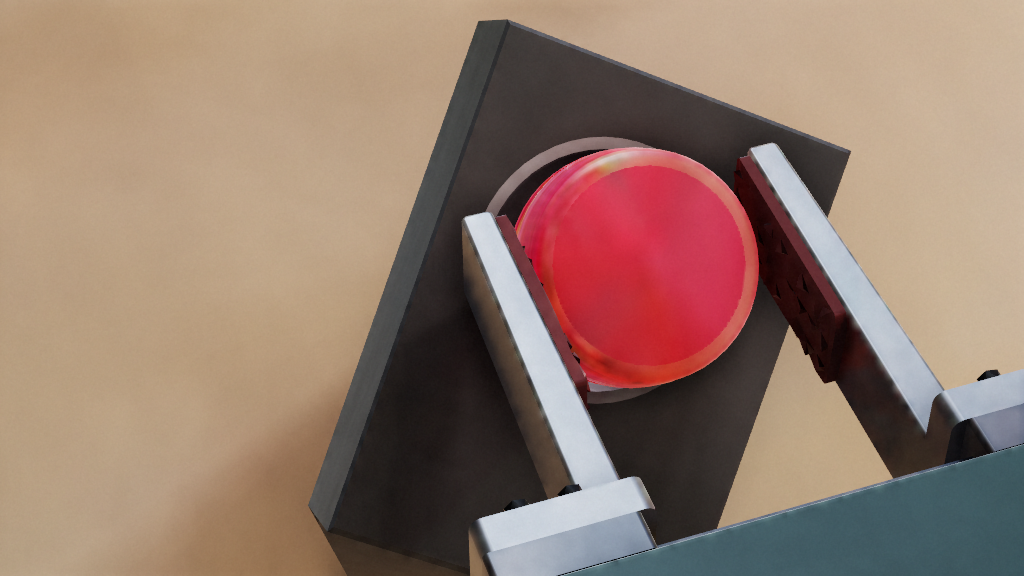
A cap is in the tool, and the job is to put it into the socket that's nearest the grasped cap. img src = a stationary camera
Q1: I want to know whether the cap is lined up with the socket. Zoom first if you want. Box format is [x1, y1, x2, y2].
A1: [340, 10, 830, 500]
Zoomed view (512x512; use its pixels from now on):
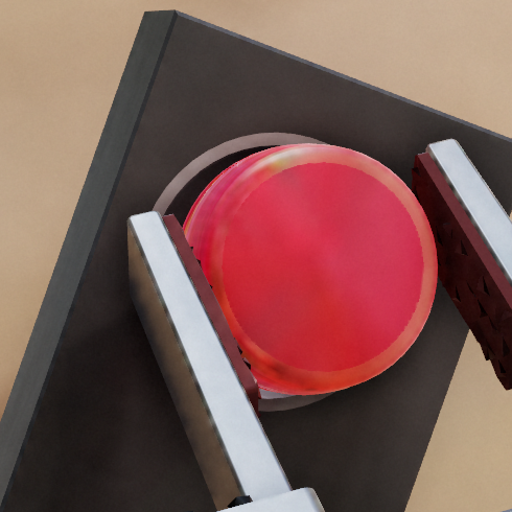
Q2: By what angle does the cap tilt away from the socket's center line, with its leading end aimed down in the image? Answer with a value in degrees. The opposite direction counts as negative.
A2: 7
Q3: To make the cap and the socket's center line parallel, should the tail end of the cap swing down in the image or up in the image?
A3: Down
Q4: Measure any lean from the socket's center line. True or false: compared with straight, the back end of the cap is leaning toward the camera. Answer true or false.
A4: true
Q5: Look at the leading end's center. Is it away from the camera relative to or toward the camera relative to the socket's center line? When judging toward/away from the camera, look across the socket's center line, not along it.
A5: Away
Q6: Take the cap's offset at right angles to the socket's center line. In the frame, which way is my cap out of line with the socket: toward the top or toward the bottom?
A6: top
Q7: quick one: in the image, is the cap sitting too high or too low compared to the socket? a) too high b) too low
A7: a
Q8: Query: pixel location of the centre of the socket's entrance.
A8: (272, 272)
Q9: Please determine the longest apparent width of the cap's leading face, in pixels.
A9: 247
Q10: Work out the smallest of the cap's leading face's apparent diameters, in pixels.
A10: 237
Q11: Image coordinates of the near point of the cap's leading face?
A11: (180, 231)
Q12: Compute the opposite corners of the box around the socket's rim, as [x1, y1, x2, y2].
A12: [148, 145, 393, 398]
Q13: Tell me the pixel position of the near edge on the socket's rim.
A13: (156, 232)
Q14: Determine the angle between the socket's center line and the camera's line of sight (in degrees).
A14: 17
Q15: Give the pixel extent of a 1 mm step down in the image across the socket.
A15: 6.0
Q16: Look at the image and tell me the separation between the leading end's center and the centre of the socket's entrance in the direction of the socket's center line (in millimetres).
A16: 4
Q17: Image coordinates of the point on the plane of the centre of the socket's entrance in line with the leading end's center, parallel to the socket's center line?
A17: (289, 268)
